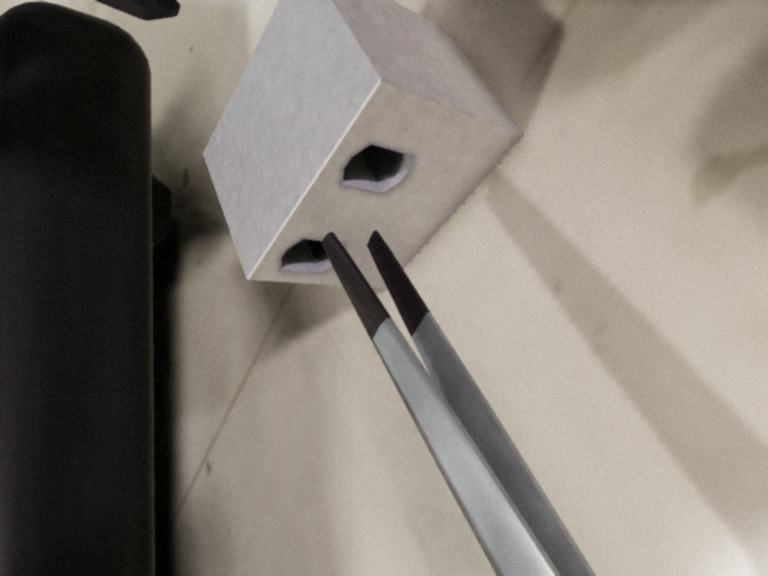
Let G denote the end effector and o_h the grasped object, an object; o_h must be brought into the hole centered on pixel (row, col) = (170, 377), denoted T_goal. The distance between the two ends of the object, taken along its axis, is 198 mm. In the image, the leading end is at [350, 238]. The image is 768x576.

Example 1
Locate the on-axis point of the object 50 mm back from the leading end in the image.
[443, 399]
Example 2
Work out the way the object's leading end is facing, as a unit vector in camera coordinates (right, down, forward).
[-0.43, -0.73, 0.53]
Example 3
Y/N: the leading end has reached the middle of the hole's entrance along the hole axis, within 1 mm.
no
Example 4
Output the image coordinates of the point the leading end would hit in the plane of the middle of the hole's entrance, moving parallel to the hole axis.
[333, 203]
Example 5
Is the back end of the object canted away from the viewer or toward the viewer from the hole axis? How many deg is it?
toward, 4°
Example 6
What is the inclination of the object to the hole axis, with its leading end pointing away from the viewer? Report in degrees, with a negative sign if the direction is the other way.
4
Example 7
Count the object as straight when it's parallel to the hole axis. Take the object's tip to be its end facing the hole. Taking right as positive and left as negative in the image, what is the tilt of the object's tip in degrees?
-4°
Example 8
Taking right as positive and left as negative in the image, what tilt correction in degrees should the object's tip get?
4°
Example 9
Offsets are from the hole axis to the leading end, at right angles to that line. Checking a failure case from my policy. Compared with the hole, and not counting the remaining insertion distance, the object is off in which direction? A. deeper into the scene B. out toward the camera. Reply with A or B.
A
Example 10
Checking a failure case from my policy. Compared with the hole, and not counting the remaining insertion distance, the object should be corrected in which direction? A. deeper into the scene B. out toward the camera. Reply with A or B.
B
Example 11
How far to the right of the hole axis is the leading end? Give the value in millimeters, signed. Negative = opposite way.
-14.4
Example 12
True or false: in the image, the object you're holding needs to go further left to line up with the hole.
False
